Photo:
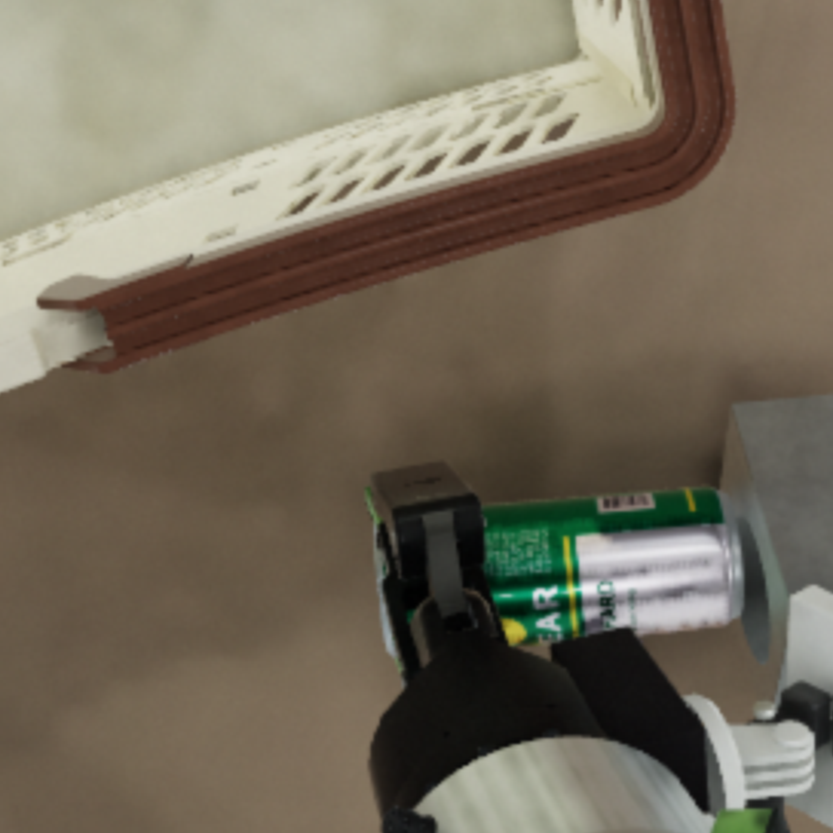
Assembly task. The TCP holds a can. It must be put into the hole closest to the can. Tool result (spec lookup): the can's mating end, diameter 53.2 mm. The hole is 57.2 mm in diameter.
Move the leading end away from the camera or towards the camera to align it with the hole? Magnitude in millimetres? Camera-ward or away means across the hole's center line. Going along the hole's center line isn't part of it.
Can't tell exactly from this view: probably between 14 mm towards and 9 mm away. A closer look or another angle would help.
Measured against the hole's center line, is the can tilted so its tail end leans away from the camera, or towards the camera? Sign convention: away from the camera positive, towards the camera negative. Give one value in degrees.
+3
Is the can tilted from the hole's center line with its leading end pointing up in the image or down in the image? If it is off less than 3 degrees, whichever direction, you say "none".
none
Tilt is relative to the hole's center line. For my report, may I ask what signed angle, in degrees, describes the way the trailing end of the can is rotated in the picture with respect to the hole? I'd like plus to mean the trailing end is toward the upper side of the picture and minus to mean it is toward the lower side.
+2°
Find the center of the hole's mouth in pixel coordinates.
(750, 589)
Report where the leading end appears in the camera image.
(732, 554)
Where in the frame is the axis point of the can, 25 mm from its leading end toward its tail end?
(667, 560)
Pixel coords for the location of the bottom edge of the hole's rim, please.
(761, 664)
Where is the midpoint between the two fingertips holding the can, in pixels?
(402, 556)
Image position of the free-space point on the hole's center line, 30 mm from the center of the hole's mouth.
(672, 600)
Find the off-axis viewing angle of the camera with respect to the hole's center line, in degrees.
78
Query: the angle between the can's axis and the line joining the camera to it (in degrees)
81
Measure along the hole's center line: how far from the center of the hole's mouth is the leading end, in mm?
4 mm
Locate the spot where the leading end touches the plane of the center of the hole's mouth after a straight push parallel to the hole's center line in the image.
(741, 553)
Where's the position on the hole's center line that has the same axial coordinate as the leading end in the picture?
(740, 591)
